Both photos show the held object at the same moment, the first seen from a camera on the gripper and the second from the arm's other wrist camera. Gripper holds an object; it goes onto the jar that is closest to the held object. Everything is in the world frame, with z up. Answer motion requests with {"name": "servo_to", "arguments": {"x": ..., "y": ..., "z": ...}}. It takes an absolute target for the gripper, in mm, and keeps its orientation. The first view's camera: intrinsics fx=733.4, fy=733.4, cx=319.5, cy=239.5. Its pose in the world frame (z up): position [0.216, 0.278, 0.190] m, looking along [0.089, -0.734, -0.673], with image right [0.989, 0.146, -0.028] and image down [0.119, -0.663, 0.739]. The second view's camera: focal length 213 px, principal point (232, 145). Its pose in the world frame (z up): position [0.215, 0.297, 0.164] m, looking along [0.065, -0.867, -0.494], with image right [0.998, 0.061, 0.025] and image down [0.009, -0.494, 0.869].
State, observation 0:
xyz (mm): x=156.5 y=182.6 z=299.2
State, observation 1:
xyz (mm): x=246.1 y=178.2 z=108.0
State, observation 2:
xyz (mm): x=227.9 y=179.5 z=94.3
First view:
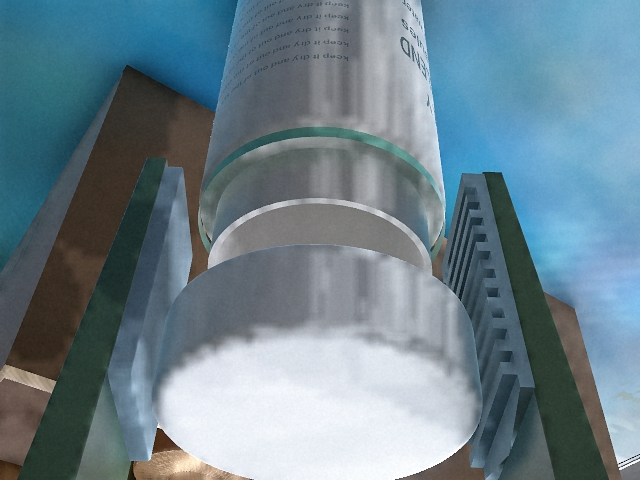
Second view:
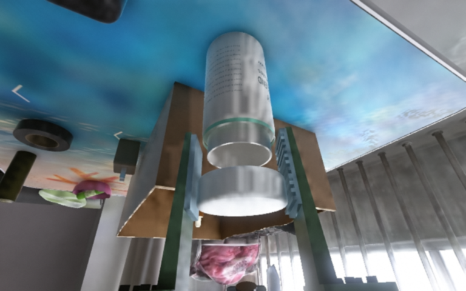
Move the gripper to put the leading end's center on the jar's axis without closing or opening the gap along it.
{"name": "servo_to", "arguments": {"x": 228.6, "y": 172.0, "z": 94.3}}
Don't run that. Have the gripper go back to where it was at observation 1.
{"name": "servo_to", "arguments": {"x": 246.1, "y": 178.2, "z": 108.0}}
